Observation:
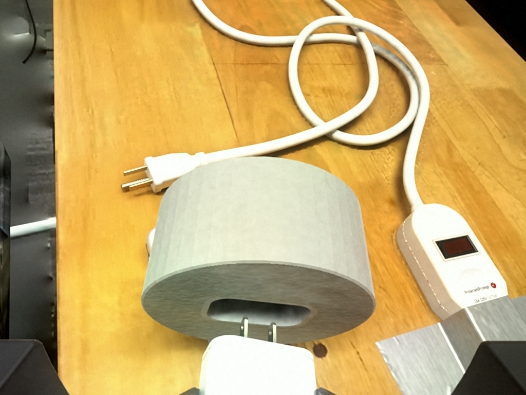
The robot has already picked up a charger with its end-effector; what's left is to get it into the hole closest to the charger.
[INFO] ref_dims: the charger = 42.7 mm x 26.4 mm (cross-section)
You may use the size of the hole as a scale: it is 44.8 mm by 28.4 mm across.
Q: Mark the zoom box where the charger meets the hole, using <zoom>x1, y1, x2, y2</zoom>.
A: <zoom>150, 215, 330, 395</zoom>
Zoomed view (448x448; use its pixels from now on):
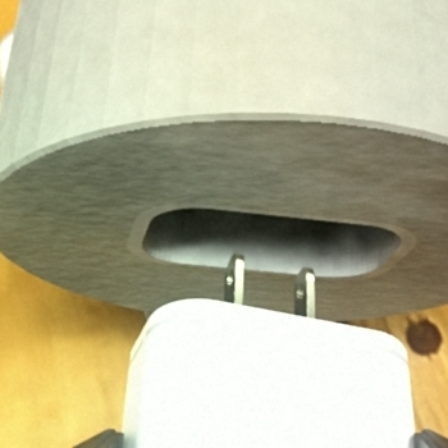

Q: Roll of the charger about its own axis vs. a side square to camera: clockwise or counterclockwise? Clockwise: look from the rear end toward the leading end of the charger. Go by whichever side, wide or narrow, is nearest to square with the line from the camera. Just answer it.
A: clockwise

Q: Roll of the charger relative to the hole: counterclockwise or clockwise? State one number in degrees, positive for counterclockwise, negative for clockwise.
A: -6

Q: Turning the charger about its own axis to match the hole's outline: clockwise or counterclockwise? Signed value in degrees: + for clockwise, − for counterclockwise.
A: -6

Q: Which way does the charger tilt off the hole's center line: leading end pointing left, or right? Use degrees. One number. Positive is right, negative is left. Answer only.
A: -1

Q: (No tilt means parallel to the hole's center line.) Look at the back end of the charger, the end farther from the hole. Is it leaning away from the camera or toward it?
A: Toward it

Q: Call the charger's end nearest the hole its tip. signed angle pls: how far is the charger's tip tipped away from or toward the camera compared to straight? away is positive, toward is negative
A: +13°

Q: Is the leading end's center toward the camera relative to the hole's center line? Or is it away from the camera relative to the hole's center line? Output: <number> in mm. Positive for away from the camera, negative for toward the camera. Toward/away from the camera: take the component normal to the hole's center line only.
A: -2.9

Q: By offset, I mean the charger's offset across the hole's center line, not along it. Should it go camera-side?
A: No.

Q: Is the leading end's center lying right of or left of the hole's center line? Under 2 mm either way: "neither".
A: neither

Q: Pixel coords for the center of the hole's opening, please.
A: [270, 245]

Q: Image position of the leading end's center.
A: [269, 264]

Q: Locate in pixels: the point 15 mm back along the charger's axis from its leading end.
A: [269, 347]

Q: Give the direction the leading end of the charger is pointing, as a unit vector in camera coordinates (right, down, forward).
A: [0.00, -0.66, 0.75]

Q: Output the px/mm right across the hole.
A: 5.6

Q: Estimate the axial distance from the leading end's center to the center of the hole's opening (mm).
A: 4.5

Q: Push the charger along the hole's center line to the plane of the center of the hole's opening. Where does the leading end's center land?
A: [270, 239]

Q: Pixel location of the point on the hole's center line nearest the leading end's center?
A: [269, 270]

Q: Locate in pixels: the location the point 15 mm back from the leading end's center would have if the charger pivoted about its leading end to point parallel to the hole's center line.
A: [267, 355]
